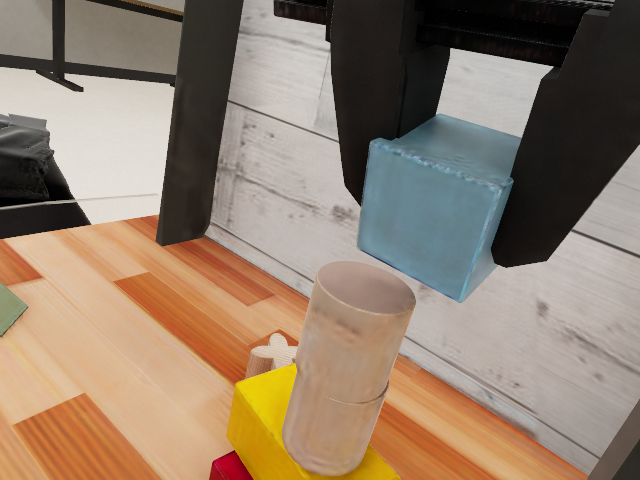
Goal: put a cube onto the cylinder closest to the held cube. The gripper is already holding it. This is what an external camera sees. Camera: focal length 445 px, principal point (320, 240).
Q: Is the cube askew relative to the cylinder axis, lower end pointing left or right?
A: Right
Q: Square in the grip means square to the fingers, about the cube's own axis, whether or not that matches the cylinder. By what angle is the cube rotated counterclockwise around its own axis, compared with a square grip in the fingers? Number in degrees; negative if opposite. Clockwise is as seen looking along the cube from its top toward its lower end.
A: -7
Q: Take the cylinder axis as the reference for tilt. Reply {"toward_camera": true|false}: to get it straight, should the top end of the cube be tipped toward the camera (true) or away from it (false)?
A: {"toward_camera": false}
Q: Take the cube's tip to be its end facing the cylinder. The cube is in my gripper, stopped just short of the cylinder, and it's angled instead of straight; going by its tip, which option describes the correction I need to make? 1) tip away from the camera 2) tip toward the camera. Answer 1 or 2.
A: 2
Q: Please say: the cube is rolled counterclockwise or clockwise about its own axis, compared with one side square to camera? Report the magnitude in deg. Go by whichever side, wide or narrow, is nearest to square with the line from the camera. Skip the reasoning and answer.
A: 21 deg clockwise
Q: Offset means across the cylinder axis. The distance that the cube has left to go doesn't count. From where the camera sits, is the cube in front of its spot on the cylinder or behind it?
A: in front
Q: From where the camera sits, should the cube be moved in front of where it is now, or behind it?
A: behind
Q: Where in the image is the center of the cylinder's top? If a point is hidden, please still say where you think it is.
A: (366, 284)
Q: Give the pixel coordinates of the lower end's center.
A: (435, 249)
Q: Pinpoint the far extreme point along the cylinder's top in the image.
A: (375, 265)
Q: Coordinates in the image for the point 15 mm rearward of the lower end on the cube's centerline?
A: (449, 197)
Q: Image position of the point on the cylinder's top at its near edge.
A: (355, 308)
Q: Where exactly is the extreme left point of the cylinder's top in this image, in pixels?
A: (318, 267)
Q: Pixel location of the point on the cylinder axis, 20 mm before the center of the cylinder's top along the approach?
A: (386, 220)
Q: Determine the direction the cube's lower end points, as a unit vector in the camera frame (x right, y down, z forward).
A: [-0.07, 0.82, 0.56]
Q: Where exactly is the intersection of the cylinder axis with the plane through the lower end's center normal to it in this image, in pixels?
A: (384, 227)
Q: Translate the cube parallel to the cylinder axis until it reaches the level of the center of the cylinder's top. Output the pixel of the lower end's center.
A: (413, 309)
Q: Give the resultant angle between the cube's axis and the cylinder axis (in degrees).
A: 14
